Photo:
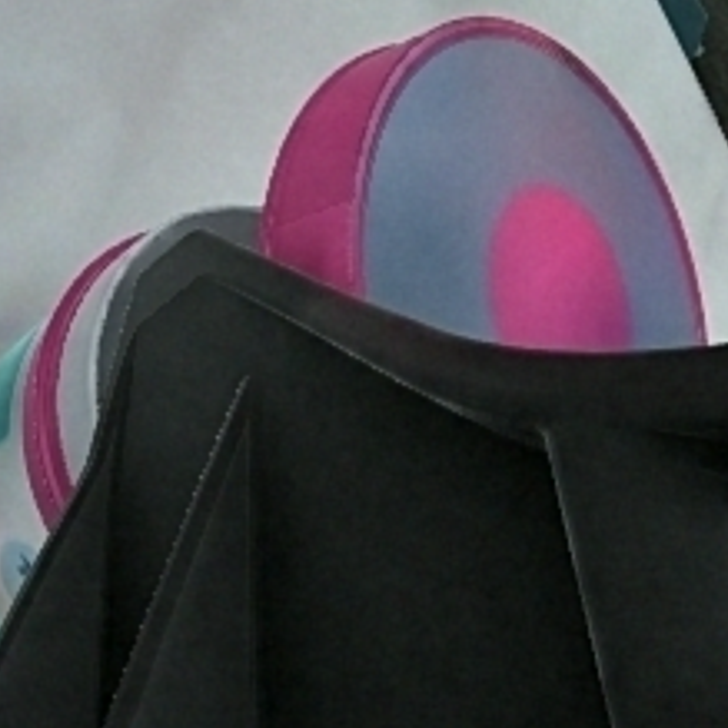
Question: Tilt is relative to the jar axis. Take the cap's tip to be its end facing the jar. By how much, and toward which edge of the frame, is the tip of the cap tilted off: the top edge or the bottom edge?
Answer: 10° toward the top edge
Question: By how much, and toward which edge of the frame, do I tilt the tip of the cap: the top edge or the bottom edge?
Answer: 10° toward the bottom edge
